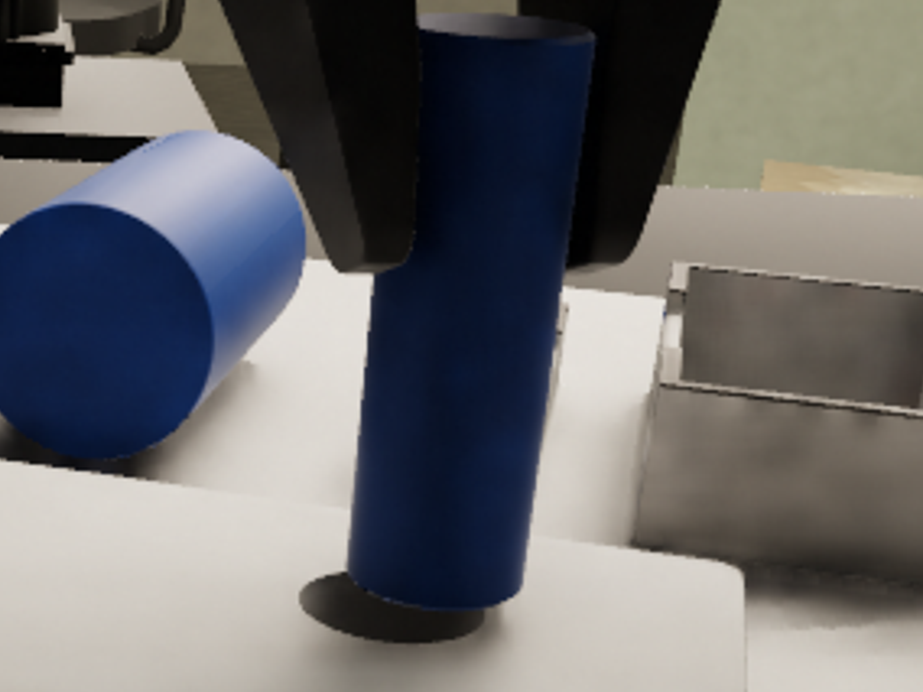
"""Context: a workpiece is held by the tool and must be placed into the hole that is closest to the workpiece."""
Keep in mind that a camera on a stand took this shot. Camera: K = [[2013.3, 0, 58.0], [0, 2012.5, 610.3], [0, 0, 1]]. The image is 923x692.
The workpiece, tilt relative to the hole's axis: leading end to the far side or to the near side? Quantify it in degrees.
0°

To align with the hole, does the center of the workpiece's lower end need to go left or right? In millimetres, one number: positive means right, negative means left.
-4

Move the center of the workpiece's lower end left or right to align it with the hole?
Left

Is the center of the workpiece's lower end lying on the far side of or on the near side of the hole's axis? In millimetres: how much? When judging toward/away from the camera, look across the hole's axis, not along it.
Far side, 1 mm

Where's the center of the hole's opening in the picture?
x=390, y=604

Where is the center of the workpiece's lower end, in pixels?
x=433, y=578

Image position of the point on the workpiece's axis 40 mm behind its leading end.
x=483, y=137

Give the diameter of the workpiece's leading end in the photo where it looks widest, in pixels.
178 px

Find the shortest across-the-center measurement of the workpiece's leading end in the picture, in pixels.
66 px

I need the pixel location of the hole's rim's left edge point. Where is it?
x=298, y=593

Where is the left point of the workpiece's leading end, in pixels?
x=345, y=569

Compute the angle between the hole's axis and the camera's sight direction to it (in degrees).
68°

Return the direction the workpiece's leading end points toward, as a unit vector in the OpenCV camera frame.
[-0.03, 0.92, 0.40]

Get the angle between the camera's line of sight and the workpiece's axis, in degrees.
68°

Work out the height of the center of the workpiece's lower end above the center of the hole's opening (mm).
3 mm

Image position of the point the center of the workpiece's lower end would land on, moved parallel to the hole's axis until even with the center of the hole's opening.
x=429, y=605
